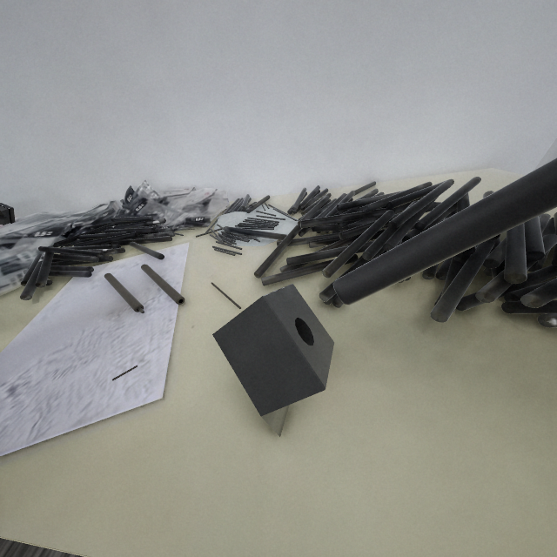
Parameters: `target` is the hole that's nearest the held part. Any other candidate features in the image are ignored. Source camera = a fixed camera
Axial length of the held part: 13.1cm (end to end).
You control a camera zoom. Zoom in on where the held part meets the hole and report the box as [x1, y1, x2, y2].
[230, 190, 470, 430]
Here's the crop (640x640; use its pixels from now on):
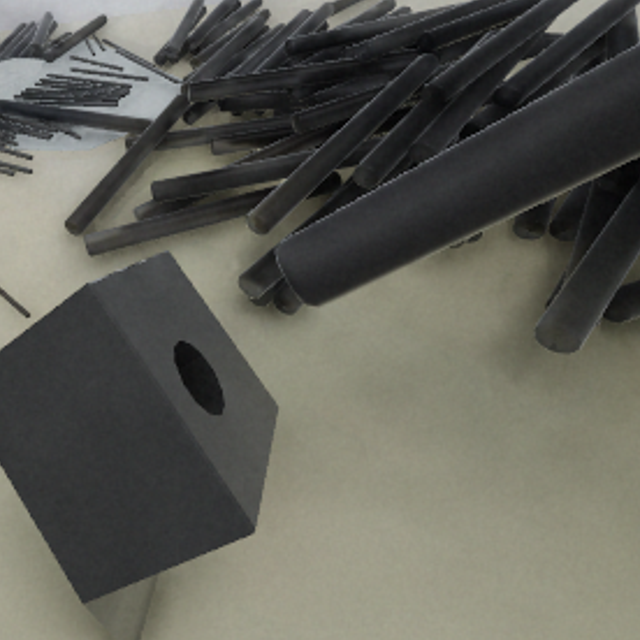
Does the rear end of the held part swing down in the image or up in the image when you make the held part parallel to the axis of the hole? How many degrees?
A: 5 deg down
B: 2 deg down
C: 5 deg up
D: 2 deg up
C
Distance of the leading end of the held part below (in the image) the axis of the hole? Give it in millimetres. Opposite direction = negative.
-5.5
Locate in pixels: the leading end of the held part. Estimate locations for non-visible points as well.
(290, 278)
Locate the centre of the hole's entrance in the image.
(199, 376)
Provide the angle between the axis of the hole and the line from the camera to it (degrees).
66
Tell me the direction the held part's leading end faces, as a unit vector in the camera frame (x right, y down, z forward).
[-0.77, 0.50, 0.39]
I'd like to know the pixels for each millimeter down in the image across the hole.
6.3
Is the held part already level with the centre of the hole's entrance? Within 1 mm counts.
No
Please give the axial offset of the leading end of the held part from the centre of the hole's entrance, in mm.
21.8
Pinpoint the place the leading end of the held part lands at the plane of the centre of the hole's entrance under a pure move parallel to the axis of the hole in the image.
(177, 349)
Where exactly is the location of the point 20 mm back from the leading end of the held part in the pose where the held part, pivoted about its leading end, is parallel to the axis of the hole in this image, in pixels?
(418, 198)
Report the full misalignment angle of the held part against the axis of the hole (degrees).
5
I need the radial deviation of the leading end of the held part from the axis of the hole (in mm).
5.9
